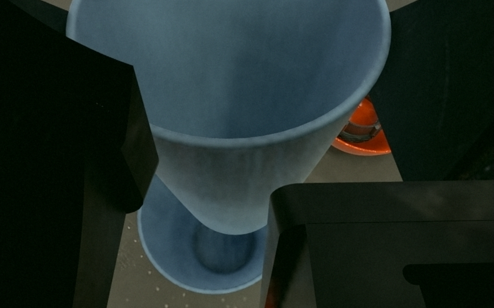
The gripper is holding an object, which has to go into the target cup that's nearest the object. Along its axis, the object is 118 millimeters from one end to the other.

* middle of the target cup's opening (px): (216, 209)
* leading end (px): (235, 185)
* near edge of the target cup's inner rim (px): (224, 289)
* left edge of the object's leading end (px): (185, 191)
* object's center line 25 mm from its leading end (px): (235, 165)
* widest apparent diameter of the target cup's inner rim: 151 px
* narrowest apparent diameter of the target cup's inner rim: 145 px
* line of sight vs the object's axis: 21.9°
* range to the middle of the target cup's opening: 19.2 cm
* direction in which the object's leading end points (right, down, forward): [-0.01, 0.46, 0.89]
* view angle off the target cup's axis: 13.6°
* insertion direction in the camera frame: [-0.02, 0.38, 0.92]
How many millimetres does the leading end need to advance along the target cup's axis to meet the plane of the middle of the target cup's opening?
Can't tell exactly when looking along the axis: about 0 to 16 mm. A look from the side would settle it.
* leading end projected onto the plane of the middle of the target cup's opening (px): (235, 187)
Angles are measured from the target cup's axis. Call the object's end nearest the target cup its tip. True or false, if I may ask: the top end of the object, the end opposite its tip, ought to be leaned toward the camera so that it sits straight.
True
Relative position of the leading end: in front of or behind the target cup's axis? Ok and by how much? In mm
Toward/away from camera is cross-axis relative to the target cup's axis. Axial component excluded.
11.2 mm behind
